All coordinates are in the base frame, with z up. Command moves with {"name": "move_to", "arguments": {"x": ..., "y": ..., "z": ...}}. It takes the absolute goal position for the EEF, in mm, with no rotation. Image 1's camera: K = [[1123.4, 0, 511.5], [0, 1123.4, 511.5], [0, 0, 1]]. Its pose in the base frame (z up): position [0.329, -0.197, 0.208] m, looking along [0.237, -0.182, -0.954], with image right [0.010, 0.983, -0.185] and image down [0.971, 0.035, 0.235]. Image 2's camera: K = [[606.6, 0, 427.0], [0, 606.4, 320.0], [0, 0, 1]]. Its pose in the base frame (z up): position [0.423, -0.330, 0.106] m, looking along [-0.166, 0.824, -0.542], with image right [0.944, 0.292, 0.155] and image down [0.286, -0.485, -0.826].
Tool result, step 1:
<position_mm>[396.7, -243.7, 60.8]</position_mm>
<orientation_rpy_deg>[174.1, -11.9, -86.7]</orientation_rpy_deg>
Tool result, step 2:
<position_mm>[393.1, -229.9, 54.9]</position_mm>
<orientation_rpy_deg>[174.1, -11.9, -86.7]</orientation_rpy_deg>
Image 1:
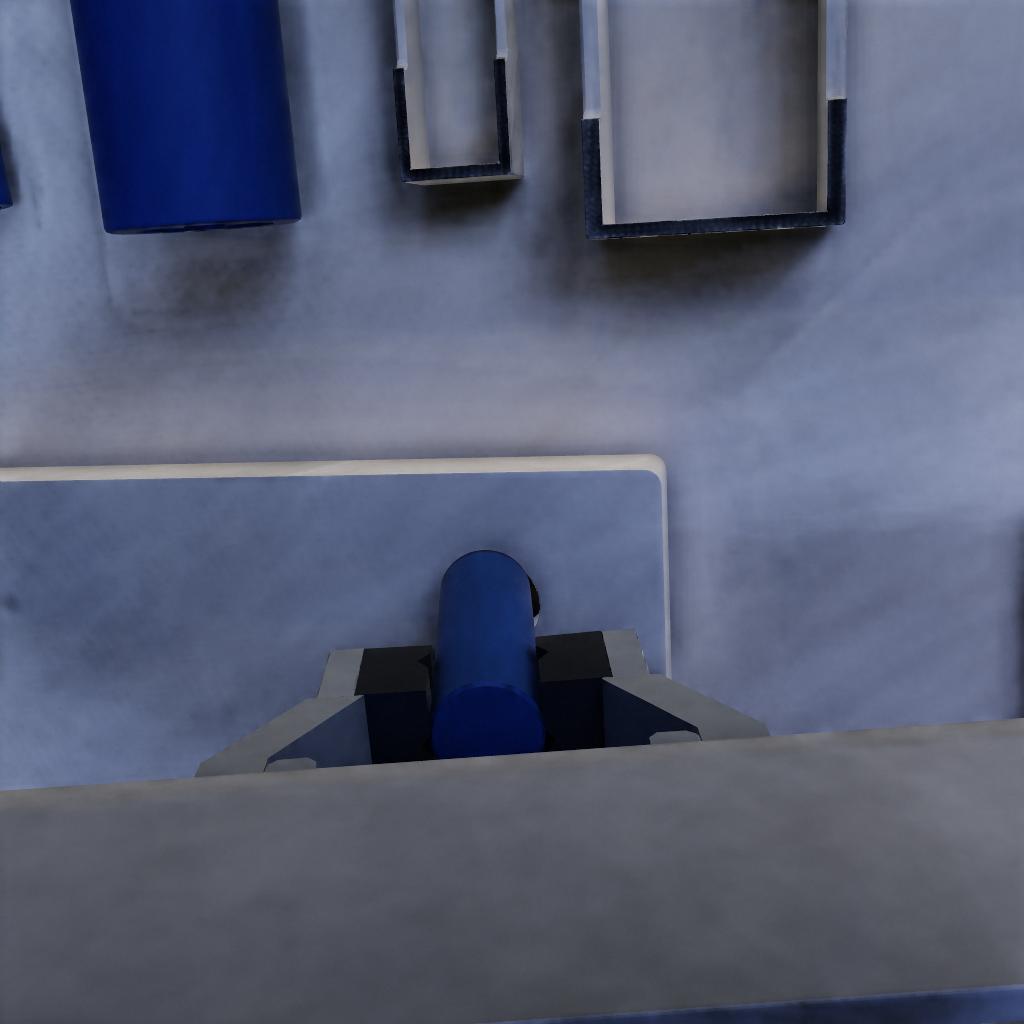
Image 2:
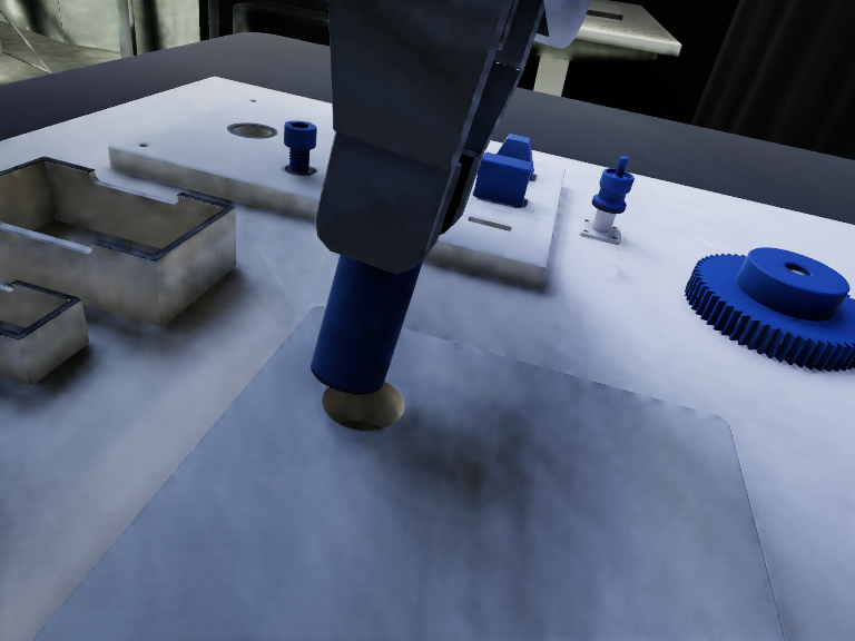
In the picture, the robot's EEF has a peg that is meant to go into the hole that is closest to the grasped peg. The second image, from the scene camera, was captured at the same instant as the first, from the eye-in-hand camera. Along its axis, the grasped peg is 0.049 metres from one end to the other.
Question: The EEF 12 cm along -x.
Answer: {"name": "move_to", "arguments": {"x": 273.1, "y": -229.9, "z": 54.9}}

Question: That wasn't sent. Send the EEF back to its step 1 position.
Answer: {"name": "move_to", "arguments": {"x": 396.7, "y": -243.7, "z": 60.8}}
